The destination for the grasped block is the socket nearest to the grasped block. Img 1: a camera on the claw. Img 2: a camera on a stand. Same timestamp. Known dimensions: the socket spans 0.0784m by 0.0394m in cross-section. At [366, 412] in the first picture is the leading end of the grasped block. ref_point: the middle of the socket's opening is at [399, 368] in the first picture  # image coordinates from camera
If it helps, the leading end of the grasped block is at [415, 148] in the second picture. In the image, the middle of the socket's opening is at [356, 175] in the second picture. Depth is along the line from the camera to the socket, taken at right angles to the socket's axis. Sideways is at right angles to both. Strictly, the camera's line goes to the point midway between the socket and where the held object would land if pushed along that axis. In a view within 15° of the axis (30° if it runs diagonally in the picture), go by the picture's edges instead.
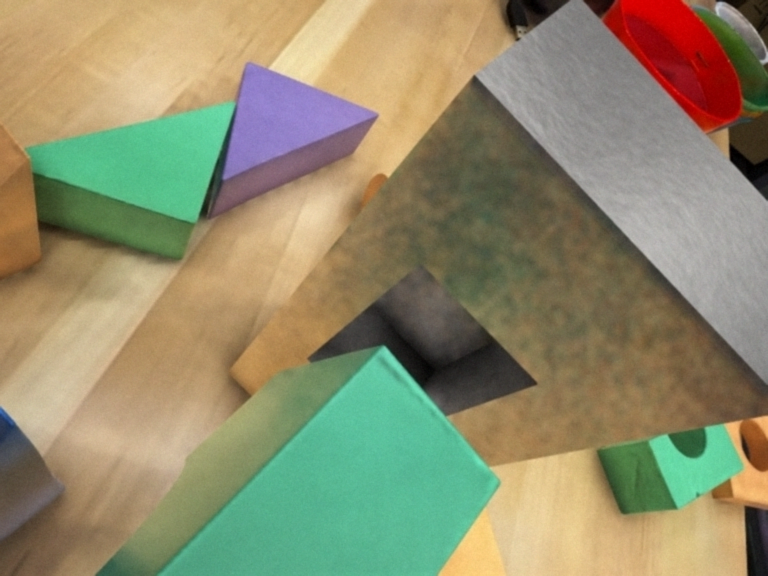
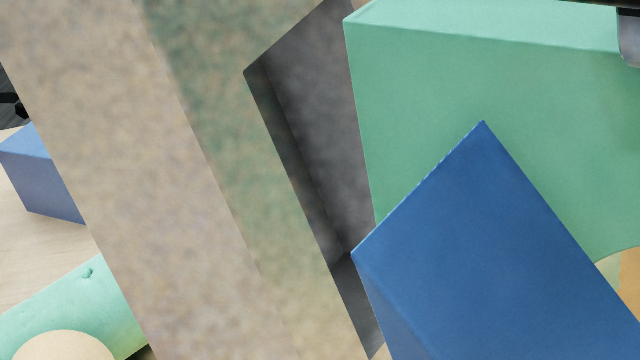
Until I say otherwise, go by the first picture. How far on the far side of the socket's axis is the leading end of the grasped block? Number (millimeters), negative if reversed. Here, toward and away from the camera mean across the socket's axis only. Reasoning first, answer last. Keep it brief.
The first picture: leading end at [366, 412], socket at [399, 368]
The second picture: leading end at [415, 148], socket at [356, 175]
Let g be the gap along the axis, d the offset away from the first picture's camera, and s the offset to the right in the first picture
s ≈ 0.4 mm
In the first picture it looks 13.8 mm out along the axis: 0.86 g + 0.51 d = 13.8
In the second picture it looks -6.1 mm across the axis (down is positive): 0.69 d - 0.73 s = -6.1
Solving: g = 21.0 mm, d = -8.4 mm
Final answer: -8.4
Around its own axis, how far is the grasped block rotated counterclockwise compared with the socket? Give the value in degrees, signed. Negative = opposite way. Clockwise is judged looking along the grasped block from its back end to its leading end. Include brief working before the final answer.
Across its leading end, its midline runs from [320, 358] to [411, 464]
Matched to the socket, that would run from [317, 359] to [415, 465]
So it's rolled about 7° clockwise
Final answer: -7
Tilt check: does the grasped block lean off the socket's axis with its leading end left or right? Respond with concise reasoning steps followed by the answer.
Leading end at [366, 412]
30 mm back along its center line: [279, 507]
If it were straight, that would be at [288, 511]
The difference has a component of 9.7 px left
At about 4.5 px/mm, that's 9.7 / 4.5 = 2.2 mm
Its back end leans asin(2.2 / 30) = 4° that way, so its leading end points right
Final answer: right
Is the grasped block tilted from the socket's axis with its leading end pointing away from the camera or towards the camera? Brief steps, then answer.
Leading end at [366, 412]
30 mm back along its center line: [279, 507]
If it were straight, that would be at [288, 511]
The difference has a component of 4.6 px away from the camera
At about 1.08 px/mm, that's 4.6 / 1.08 = 4.3 mm
Its back end leans asin(4.3 / 30) = 8° that way, so its leading end points towards the camera
Final answer: towards
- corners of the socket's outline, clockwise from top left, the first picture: [306, 358], [420, 262], [538, 384], [385, 437]
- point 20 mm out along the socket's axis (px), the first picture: [359, 419]
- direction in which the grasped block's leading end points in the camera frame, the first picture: [0.64, -0.61, 0.46]
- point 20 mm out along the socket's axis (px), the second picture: [427, 176]
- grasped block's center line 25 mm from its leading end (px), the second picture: [516, 167]
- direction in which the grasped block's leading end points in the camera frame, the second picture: [-0.78, -0.17, 0.60]
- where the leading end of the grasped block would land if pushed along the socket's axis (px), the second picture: [340, 147]
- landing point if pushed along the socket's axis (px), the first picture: [410, 357]
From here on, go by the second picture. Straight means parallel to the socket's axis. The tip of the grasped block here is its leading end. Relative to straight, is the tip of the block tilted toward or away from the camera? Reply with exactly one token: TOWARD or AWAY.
TOWARD
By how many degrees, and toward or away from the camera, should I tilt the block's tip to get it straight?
3 degrees, away from the camera.
